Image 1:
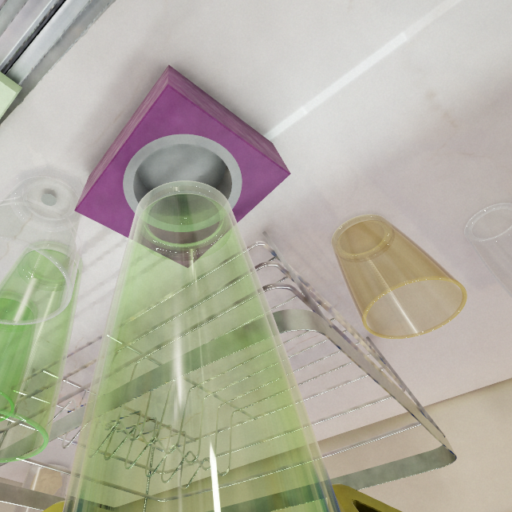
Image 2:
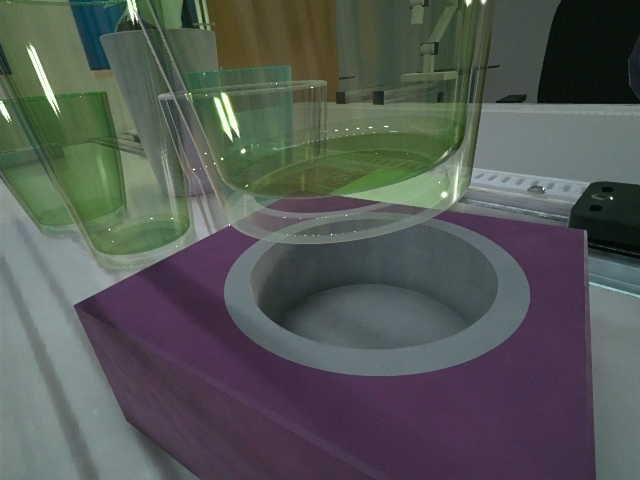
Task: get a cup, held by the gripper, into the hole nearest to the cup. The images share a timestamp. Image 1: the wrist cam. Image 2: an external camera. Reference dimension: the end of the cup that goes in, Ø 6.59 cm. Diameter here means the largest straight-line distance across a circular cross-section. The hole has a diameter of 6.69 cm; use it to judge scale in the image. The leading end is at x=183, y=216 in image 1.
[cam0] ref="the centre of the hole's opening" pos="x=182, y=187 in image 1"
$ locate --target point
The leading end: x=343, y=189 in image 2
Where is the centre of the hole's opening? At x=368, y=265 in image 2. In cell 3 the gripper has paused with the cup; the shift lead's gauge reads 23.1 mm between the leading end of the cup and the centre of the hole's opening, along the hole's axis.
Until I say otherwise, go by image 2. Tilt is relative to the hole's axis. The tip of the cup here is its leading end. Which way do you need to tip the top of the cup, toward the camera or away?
away
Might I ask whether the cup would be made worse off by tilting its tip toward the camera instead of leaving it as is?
No
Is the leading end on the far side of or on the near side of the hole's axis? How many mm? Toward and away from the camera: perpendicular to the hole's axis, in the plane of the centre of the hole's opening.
Near side, 0.8 mm
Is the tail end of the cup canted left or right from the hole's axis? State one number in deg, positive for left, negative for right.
5.1
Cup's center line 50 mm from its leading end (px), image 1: x=187, y=288
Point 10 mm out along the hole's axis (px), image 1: x=183, y=196
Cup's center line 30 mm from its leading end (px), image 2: x=325, y=59
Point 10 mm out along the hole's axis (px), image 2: x=367, y=233
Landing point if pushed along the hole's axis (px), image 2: x=346, y=267
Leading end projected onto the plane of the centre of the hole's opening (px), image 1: x=182, y=195
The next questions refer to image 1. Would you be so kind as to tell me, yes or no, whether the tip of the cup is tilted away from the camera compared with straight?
No
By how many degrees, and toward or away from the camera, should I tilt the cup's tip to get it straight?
5.3 degrees, away from the camera.
